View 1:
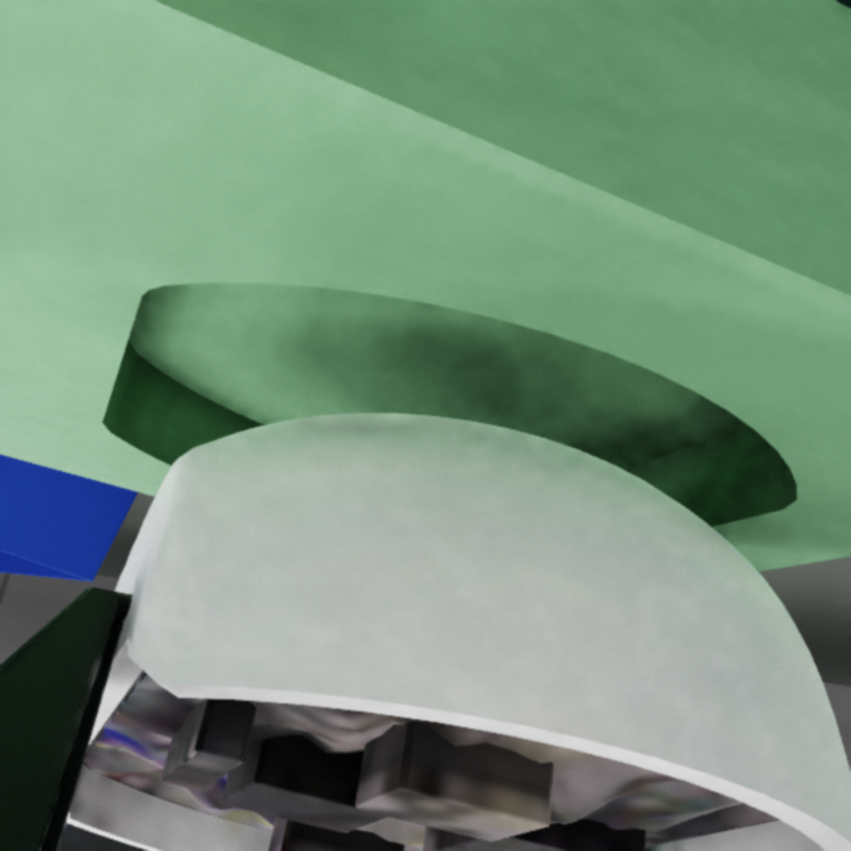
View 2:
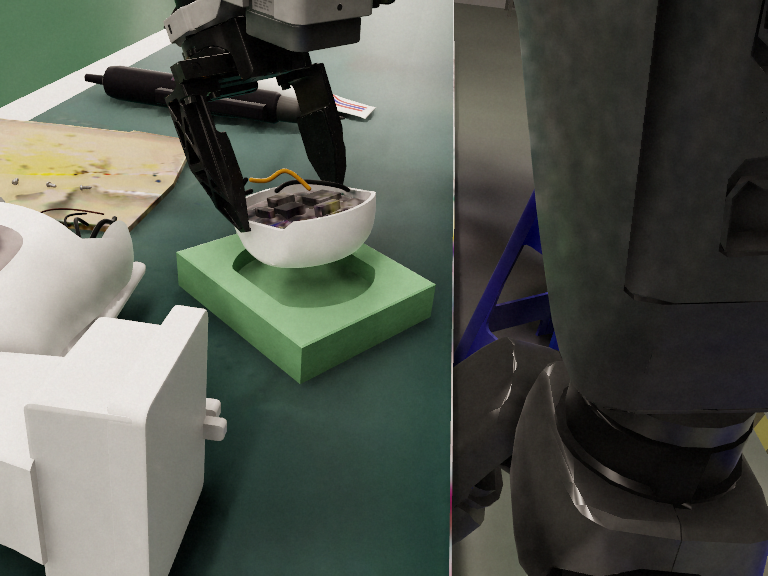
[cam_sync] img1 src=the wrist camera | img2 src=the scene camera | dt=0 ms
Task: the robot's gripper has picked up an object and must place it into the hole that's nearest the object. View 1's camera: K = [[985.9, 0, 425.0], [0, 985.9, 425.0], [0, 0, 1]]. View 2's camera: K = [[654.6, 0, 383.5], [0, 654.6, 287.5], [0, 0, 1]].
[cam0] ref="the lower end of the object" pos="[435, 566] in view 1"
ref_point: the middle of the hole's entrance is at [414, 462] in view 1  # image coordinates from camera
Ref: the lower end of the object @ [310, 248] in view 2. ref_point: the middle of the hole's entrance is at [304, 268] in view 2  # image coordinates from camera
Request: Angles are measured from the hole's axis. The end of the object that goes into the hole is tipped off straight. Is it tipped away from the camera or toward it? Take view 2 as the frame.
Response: toward
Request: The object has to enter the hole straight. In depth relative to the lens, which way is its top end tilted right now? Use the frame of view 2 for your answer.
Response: Away from the lens
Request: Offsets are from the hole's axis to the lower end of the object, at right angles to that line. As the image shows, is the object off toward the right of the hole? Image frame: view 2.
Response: Yes
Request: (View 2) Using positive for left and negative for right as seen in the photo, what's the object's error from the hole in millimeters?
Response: -2.5 mm
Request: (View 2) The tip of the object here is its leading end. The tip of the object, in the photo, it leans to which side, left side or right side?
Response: right
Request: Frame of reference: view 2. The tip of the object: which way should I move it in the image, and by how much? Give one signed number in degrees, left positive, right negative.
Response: 11°
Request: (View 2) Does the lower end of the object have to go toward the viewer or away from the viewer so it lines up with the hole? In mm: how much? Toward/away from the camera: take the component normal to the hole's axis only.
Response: toward, 3.9 mm
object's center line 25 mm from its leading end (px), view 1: [402, 800]
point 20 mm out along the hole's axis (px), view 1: [378, 637]
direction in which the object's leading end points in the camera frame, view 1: [0.14, -0.82, 0.55]
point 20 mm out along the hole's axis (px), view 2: [306, 237]
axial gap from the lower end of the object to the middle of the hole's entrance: 11.2 mm
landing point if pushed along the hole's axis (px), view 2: [309, 265]
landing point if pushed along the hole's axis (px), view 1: [454, 471]
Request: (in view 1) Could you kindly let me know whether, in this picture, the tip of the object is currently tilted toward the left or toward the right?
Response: The tip is tilted toward the left.
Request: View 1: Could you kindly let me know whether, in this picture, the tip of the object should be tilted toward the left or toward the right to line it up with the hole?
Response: The tip should be tilted toward the right.
